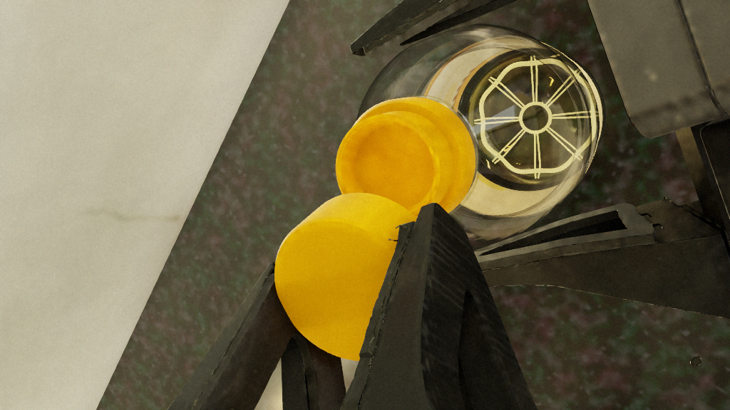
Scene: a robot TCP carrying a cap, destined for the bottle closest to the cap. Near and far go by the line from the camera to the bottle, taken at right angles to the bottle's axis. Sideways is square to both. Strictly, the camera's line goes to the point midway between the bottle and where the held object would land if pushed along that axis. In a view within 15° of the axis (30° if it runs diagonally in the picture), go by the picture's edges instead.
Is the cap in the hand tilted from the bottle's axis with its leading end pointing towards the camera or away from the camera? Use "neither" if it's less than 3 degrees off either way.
Towards

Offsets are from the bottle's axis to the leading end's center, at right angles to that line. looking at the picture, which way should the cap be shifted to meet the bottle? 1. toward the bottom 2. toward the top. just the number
2

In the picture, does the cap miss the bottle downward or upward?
It misses downward in the picture.

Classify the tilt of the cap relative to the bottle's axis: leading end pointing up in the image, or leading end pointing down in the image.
Up

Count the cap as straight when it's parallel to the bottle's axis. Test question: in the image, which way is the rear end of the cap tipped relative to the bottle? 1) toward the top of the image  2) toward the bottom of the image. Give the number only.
2
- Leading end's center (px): (370, 262)
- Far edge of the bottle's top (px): (340, 194)
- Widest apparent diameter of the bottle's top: 112 px
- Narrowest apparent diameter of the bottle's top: 103 px
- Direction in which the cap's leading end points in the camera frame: [0.39, -0.36, 0.85]
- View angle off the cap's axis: 36 degrees
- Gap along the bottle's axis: 21.1 mm
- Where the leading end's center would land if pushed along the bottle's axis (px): (404, 239)
